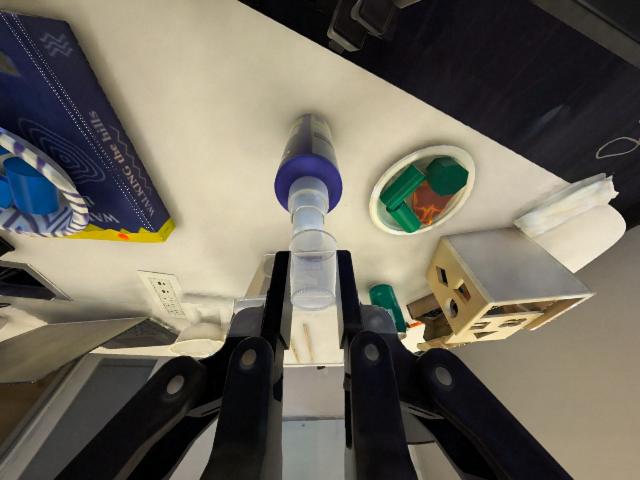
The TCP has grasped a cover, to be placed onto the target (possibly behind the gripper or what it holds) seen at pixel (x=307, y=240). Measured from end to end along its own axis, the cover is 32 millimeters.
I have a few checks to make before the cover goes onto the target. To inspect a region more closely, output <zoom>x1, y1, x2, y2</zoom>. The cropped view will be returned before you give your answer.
<zoom>250, 210, 360, 320</zoom>
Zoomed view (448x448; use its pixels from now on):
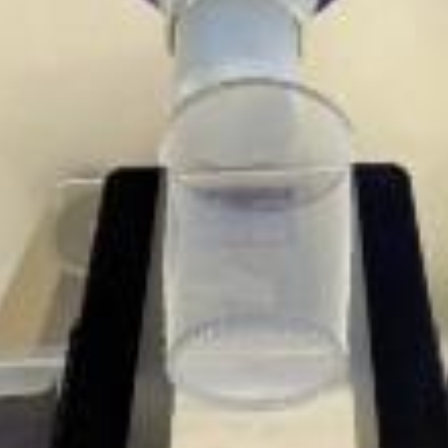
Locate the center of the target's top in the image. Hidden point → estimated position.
(233, 124)
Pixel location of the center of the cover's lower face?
(258, 149)
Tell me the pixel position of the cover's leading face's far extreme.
(256, 211)
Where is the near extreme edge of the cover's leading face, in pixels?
(260, 75)
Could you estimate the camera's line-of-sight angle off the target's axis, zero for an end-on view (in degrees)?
44
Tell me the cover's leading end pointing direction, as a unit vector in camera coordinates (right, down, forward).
[-0.02, -0.70, 0.71]
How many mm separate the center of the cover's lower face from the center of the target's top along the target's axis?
2.0 mm
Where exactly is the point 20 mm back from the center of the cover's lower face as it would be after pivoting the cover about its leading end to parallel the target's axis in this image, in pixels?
(259, 276)
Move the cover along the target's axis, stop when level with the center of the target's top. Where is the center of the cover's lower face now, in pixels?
(258, 139)
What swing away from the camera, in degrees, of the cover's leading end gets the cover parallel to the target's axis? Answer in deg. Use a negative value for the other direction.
0
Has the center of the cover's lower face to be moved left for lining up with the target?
yes
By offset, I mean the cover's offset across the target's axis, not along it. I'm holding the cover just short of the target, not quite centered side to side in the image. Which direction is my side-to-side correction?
Leftward.
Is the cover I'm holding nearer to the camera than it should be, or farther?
It's farther than it should be.
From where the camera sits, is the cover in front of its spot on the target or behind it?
behind
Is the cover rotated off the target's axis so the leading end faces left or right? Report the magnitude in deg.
1° right
